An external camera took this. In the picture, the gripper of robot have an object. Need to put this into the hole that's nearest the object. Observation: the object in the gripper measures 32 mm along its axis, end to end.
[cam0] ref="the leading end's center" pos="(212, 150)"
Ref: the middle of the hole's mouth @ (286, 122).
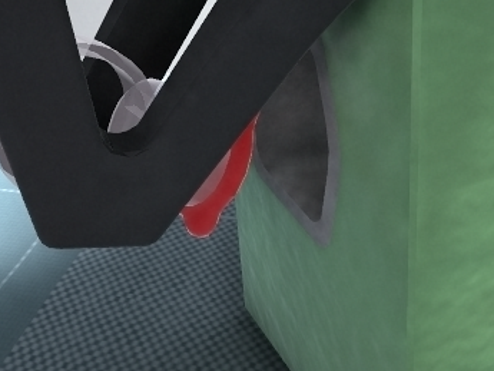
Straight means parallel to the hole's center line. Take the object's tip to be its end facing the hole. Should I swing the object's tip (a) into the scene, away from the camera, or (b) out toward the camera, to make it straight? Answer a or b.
b

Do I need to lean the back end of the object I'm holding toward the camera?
No.

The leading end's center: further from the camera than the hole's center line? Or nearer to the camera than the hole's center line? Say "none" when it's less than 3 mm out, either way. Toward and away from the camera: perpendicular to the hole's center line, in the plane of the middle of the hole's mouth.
none

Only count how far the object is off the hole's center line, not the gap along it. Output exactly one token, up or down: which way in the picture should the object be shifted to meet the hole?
up

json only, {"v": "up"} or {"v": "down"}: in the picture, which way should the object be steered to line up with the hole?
{"v": "up"}

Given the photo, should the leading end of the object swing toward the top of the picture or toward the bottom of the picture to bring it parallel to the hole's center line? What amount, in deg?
up, 21°

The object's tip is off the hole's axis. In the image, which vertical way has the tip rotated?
Down

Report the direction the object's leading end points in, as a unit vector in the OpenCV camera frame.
[0.76, 0.19, 0.62]

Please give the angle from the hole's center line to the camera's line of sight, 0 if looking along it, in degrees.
67°

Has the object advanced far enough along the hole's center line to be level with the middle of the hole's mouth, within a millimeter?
no

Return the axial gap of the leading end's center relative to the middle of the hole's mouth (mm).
12.6 mm

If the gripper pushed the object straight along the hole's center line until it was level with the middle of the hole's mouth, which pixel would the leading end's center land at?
(290, 132)
